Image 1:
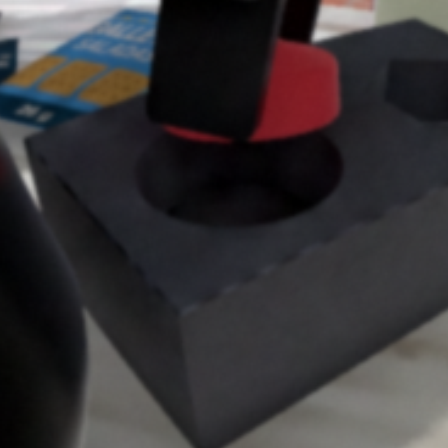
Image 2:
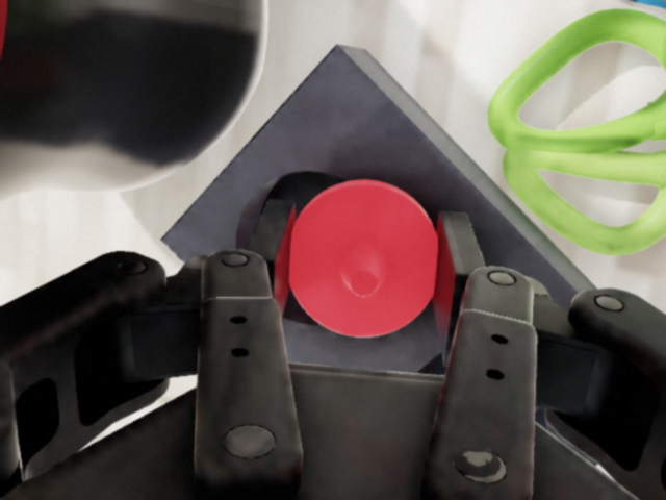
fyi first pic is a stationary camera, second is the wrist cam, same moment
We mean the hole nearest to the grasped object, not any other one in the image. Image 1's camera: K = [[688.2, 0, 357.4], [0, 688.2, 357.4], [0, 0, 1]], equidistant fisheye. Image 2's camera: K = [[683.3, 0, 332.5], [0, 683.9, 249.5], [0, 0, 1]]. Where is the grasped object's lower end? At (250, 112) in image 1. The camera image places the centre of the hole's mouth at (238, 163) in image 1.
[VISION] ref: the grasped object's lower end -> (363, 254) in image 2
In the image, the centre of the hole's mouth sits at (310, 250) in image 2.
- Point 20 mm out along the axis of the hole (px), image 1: (236, 76)
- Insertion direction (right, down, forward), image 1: [-0.08, 0.66, 0.75]
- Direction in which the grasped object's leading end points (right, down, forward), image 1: [-0.02, 0.79, 0.61]
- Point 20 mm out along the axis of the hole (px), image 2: (290, 270)
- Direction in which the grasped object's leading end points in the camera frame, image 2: [0.04, -0.18, 0.98]
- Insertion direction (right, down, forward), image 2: [0.22, -0.24, 0.94]
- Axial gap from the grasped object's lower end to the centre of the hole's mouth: 3.9 mm
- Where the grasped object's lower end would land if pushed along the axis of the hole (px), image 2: (365, 251)
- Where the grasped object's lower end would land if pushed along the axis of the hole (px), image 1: (250, 127)
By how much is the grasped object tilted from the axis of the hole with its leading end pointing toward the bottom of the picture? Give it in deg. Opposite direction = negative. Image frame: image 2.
4
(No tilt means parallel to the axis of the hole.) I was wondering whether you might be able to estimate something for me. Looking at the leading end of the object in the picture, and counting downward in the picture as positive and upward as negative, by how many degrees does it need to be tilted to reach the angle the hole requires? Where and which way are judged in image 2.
-4°
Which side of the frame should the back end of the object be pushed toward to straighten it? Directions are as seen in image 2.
Left
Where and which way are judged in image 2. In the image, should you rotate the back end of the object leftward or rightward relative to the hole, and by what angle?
Leftward, 10°
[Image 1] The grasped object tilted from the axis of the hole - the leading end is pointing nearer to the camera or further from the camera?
Nearer
